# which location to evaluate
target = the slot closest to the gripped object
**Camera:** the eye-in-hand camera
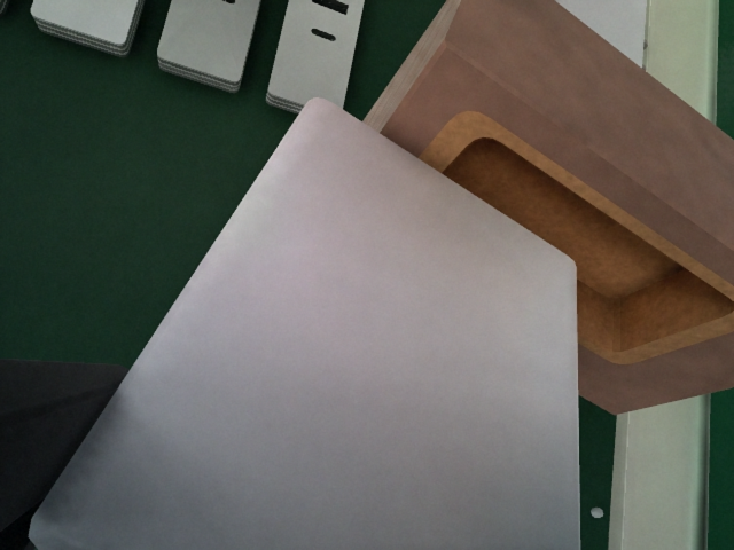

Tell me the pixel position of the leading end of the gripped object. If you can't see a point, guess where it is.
(415, 227)

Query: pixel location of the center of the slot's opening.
(559, 263)

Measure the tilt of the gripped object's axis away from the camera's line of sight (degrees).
44 degrees

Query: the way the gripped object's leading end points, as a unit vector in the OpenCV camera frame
[0.26, -0.73, 0.63]

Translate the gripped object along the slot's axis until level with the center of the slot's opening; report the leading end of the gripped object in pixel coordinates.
(417, 222)

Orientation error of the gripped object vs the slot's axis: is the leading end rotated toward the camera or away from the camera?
Away

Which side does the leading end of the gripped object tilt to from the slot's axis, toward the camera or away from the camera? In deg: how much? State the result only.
Away, 3 degrees

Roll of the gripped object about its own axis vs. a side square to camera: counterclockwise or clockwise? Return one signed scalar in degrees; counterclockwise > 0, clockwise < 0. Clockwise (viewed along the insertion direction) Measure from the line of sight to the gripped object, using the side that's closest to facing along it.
-21

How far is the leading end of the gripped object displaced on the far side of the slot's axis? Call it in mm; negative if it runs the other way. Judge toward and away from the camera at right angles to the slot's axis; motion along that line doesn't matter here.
-3.7

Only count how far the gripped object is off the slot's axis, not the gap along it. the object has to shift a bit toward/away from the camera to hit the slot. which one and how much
away, 3.7 mm

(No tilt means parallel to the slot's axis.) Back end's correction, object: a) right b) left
b

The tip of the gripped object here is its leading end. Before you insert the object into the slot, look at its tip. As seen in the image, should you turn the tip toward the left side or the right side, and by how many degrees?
The right side, 3 degrees

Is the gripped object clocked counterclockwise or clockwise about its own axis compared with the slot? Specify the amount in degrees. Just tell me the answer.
Clockwise, 1 degree
